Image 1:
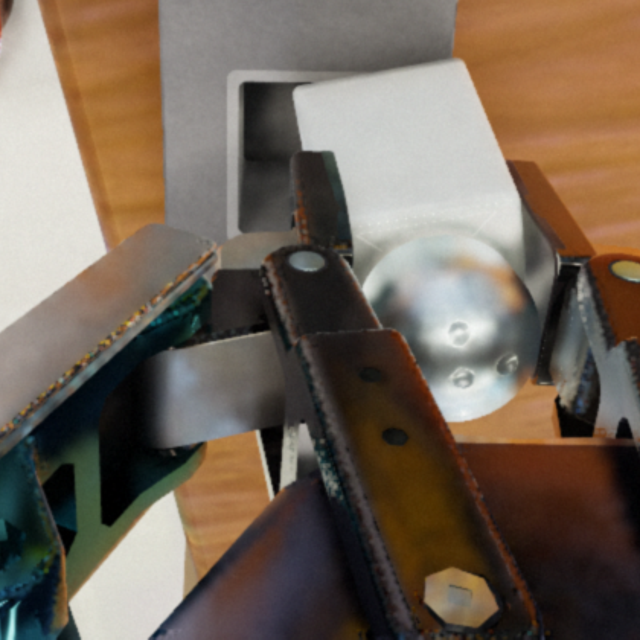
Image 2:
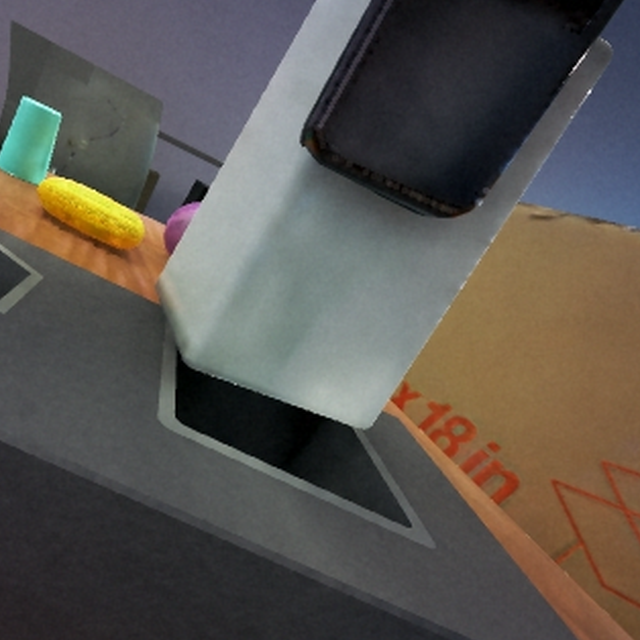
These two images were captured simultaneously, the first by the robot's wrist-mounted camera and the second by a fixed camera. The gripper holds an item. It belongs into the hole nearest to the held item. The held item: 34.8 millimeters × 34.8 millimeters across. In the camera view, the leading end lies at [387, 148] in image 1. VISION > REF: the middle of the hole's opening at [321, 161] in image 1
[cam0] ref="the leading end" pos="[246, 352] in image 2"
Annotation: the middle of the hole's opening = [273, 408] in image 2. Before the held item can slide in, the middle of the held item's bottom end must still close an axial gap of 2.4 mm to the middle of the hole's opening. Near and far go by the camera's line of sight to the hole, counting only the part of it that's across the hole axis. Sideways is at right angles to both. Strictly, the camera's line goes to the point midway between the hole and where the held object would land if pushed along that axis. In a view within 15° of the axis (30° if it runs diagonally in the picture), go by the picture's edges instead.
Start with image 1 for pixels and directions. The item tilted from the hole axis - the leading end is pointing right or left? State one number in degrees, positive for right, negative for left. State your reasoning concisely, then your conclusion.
Leading end at [387, 148]
50 mm back along its center line: [427, 269]
If it were straight, that would be at [421, 272]
The difference has a component of 6.3 px right
At about 6.3 px/mm, that's 6.3 / 6.3 = 1.0 mm
Its rear end leans asin(1.0 / 50) = 1° that way, so its leading end points left
=> -1
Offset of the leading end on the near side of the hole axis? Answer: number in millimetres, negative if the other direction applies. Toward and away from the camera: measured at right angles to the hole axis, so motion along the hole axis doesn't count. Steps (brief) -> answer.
Image 1: leading end at [387, 148], hole at [321, 161]
Image 2: leading end at [246, 352], hole at [273, 408]
Let g be the gap along the axis, d the offset away from image 1's camera, and s the offset to the right in image 1
s ≈ 14.1 mm
In image 1 it looks -1.3 mm out along the axis: 0.41 g + 0.91 d - 0.08 s = -1.3
In image 2 it looks 5.9 mm out along the axis: 0.94 g + 0.21 d + 0.28 s = 5.9
Solving: g = 2.4 mm, d = -1.3 mm
=> 1.3
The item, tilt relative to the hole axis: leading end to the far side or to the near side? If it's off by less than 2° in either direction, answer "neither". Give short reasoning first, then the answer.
Leading end at [387, 148]
50 mm back along its center line: [427, 269]
If it were straight, that would be at [421, 272]
The difference has a component of 2.8 px to the near side
At about 5.37 px/mm, that's 2.8 / 5.37 = 0.5 mm
Its rear end leans asin(0.5 / 50) = 1° that way, so its leading end points to the far side
=> neither
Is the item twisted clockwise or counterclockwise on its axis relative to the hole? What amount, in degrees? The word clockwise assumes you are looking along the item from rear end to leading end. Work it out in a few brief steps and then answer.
Across its leading end, its midline runs from [305, 162] to [471, 133]
Matched to the hole, that would run from [304, 147] to [471, 149]
So it's rolled about 11° counterclockwise
=> Counterclockwise, 11°
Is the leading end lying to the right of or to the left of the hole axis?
Right
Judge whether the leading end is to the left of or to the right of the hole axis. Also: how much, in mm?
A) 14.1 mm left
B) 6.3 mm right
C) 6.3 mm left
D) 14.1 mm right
D
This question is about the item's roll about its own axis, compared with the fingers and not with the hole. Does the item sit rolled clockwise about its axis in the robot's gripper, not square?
No
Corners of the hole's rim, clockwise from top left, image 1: [238, 81], [411, 84], [399, 236], [237, 233]
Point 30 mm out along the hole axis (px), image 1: [328, 228]
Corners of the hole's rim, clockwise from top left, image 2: [177, 324], [335, 399], [416, 532], [174, 421]
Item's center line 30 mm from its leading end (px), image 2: [339, 199]
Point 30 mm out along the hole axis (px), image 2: [390, 240]
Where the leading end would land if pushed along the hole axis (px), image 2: [240, 362]
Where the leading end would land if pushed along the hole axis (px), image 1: [386, 143]
